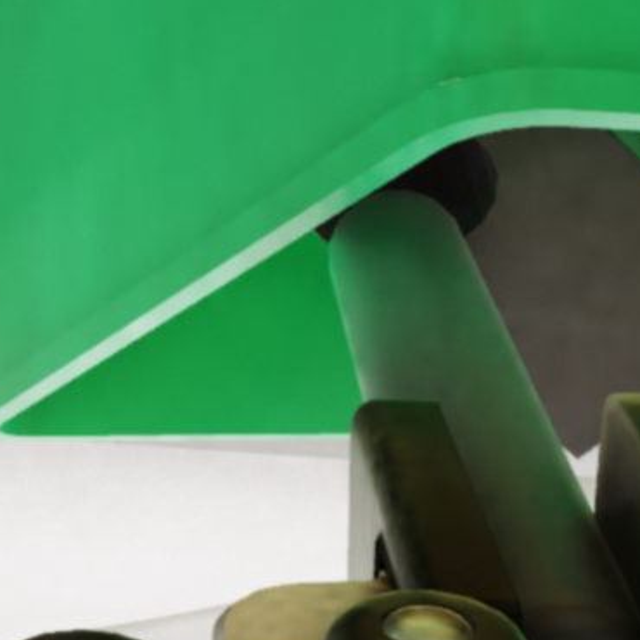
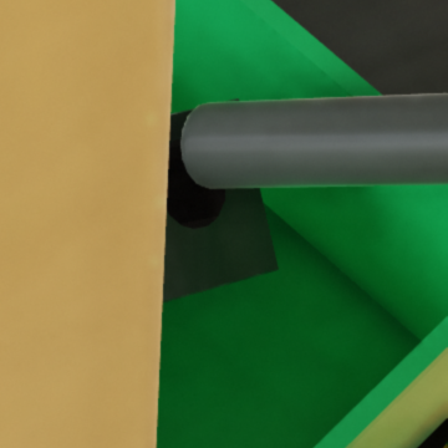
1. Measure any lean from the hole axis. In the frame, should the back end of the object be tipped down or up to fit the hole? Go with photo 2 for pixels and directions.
up
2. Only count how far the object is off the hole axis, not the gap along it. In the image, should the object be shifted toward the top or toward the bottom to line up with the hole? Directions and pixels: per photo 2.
Toward the bottom
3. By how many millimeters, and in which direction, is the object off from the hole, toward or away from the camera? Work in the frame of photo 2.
1 mm toward the camera
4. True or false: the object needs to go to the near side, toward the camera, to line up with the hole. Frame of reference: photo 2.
False
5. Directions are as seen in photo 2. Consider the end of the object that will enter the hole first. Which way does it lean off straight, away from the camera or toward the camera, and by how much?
Toward the camera, 10°
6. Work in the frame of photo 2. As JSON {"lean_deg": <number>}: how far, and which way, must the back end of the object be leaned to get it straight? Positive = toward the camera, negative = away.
{"lean_deg": 10}
